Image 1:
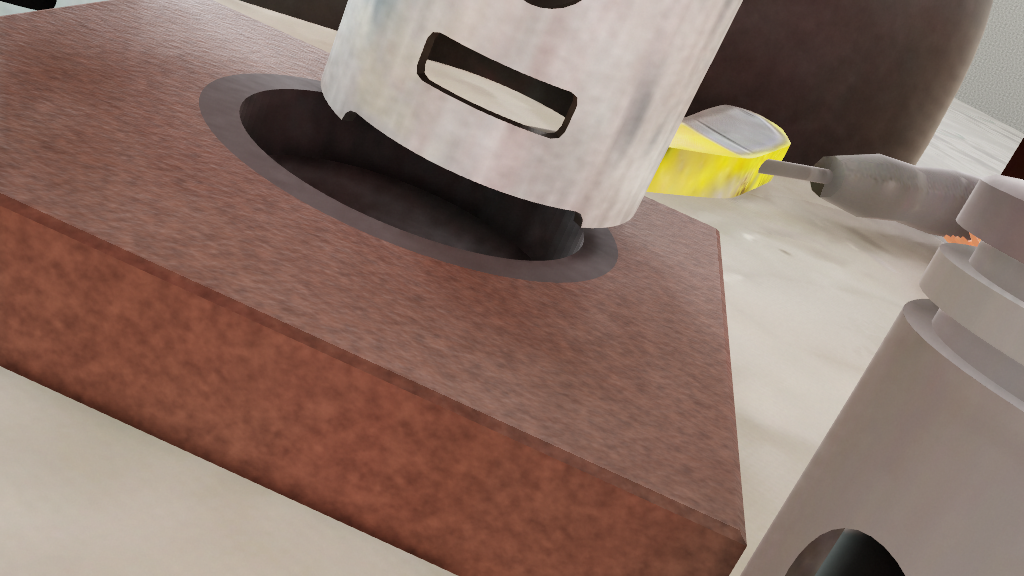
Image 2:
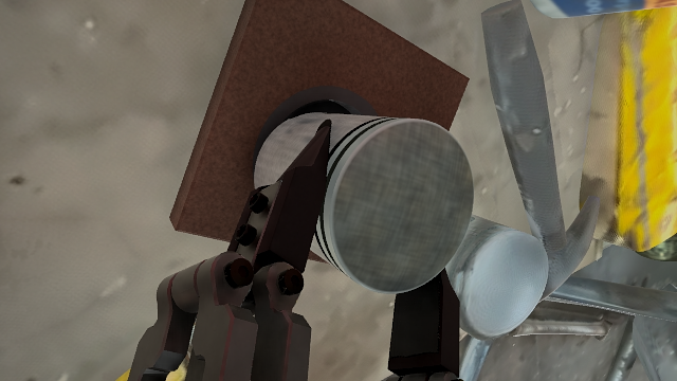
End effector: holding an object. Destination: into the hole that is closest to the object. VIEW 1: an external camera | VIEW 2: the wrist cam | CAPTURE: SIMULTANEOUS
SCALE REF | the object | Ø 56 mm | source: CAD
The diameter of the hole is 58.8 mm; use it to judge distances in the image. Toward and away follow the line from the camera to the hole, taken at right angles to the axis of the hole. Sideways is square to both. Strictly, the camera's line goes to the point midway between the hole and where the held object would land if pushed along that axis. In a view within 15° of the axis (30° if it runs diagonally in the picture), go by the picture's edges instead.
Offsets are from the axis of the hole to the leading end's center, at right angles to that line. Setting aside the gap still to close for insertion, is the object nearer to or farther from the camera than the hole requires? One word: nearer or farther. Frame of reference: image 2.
nearer
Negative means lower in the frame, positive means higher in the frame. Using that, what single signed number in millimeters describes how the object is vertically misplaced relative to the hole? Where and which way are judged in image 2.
-7.4 mm
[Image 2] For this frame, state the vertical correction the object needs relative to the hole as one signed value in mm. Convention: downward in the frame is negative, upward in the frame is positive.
+7.4 mm
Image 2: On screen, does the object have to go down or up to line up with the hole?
Up
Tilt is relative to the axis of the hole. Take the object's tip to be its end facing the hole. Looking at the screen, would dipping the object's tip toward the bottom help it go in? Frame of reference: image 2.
No
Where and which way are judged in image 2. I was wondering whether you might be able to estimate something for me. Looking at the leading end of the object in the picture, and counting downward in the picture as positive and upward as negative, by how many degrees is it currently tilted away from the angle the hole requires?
+3°
